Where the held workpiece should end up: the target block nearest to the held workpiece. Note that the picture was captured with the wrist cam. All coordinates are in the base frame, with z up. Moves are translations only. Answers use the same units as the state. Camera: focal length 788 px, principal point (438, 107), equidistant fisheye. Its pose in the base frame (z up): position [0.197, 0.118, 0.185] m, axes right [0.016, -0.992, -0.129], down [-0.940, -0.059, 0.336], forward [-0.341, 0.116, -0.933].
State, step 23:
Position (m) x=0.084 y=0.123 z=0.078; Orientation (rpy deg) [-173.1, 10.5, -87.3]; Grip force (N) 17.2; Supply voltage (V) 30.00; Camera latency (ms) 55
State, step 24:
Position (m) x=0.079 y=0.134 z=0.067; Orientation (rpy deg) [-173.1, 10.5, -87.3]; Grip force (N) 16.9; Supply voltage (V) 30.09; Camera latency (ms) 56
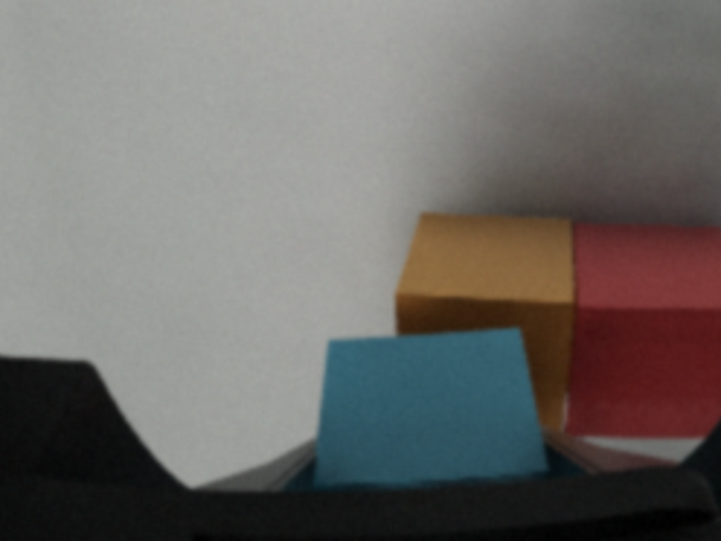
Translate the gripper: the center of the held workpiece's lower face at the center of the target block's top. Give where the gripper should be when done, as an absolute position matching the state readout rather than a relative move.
x=0.079 y=0.124 z=0.054
